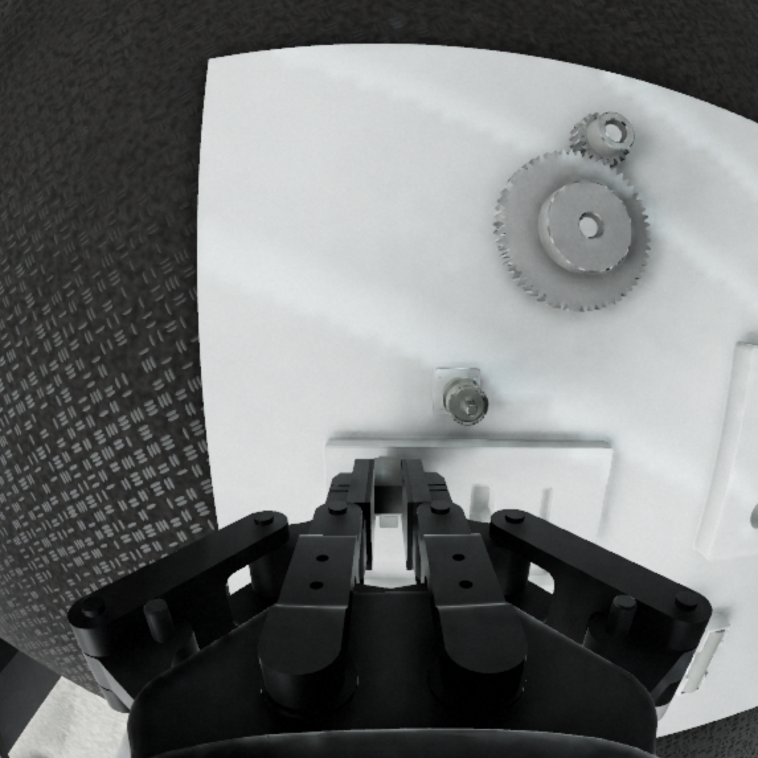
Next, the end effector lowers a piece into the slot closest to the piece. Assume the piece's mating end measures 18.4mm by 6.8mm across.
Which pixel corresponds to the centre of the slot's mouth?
(389,506)

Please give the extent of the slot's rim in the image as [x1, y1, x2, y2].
[379, 483, 399, 527]

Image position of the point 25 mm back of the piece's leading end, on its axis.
(388,499)

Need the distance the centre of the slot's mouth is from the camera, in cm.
18.4 cm

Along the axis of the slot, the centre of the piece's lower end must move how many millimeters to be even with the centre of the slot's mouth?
3 mm

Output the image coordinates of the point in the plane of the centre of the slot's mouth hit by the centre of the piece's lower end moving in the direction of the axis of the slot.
(388,477)

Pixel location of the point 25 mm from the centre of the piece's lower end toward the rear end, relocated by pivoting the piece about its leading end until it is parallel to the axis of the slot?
(388,508)

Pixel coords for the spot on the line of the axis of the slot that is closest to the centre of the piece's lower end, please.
(389,508)

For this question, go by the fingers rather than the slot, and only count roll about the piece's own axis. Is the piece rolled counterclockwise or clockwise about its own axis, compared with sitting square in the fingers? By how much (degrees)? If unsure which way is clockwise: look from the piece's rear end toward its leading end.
0 degrees

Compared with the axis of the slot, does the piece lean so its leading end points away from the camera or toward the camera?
away

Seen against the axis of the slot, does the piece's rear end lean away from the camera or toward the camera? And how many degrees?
toward, 7 degrees

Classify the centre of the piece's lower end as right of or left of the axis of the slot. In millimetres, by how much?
0 mm

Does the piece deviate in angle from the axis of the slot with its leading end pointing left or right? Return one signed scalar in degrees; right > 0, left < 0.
0

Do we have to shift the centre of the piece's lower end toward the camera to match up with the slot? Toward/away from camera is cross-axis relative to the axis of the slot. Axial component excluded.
no
